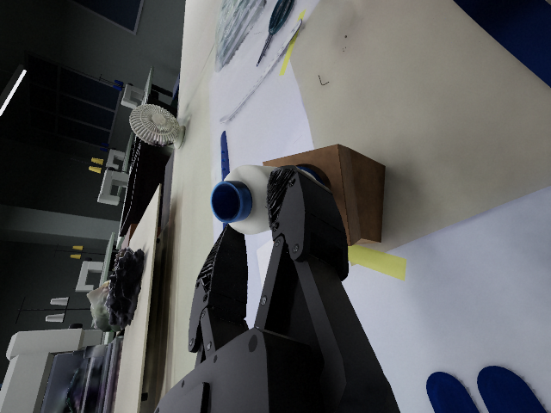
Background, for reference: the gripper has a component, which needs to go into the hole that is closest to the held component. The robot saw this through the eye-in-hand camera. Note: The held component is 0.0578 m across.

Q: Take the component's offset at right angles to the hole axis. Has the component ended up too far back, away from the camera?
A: Yes

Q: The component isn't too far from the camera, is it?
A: Yes, it is.
